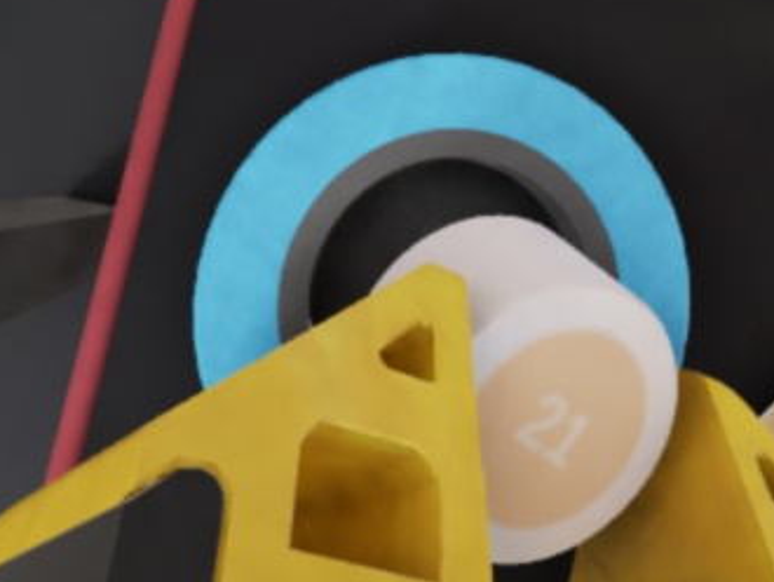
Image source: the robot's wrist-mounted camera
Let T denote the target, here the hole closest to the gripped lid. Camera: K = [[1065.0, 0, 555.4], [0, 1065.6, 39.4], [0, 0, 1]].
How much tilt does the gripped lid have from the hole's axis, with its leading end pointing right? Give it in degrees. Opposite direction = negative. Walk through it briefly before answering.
Leading end at [474, 339]
10 mm back along its center line: [515, 384]
If it were straight, that would be at [489, 354]
The difference has a component of 27.4 px right
At about 9.94 px/mm, that's 27.4 / 9.94 = 2.8 mm
Its back end leans asin(2.8 / 10) = 16° that way, so its leading end points left
Answer: -16

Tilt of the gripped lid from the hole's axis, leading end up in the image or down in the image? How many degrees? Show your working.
Leading end at [474, 339]
10 mm back along its center line: [515, 384]
If it were straight, that would be at [489, 354]
The difference has a component of 32.4 px down in the image
At about 10.39 px/mm, that's 32.4 / 10.39 = 3.1 mm
Its back end leans asin(3.1 / 10) = 18° that way, so its leading end points up in the image
Answer: up, 18°

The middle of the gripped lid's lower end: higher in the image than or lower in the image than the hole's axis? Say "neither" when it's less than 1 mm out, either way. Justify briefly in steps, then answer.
Leading end at [474, 339], hole at [454, 300]
Gap along the axis ≈ 10.6 mm
Pushed straight in, it lands at [461, 326]
Its miss has a component of 25.5 px down in the image
Scale that way ≈ 8.71 px/mm
Offset = 25.5 / 8.71 = 2.9 mm
Answer: lower

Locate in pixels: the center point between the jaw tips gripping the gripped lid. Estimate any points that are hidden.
[546, 336]

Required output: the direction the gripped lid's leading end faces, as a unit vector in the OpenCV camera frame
[-0.47, -0.20, 0.86]
